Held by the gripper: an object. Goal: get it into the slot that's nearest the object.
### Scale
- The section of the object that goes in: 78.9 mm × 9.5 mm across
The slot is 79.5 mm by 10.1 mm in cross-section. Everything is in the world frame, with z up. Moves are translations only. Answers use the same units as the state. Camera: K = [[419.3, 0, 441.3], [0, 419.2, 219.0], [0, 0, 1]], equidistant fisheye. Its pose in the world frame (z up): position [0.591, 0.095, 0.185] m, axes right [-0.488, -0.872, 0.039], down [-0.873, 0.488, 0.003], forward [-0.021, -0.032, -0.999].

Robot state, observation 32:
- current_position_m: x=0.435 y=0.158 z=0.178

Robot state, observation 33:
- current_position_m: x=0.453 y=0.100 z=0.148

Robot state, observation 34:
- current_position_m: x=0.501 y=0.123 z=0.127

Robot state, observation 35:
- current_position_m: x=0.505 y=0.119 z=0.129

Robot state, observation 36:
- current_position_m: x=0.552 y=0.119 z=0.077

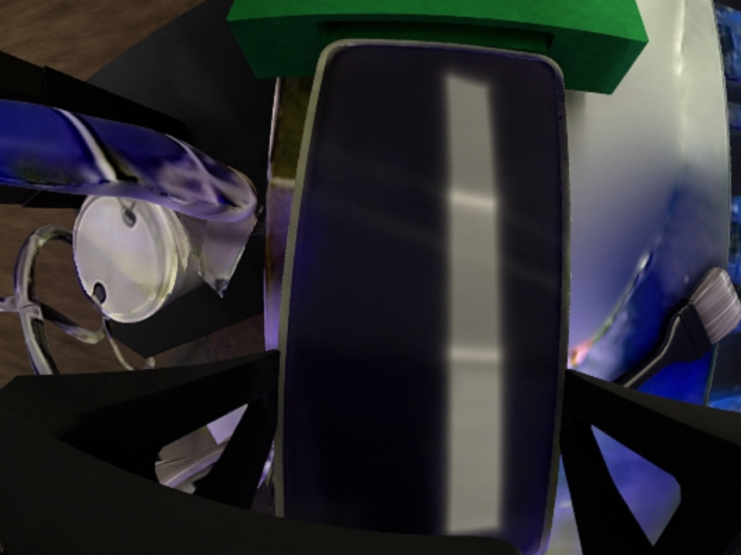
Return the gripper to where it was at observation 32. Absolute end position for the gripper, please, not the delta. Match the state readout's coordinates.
x=0.435 y=0.158 z=0.178

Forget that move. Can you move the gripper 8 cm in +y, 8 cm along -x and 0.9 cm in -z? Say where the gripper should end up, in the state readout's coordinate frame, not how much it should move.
x=0.472 y=0.199 z=0.068
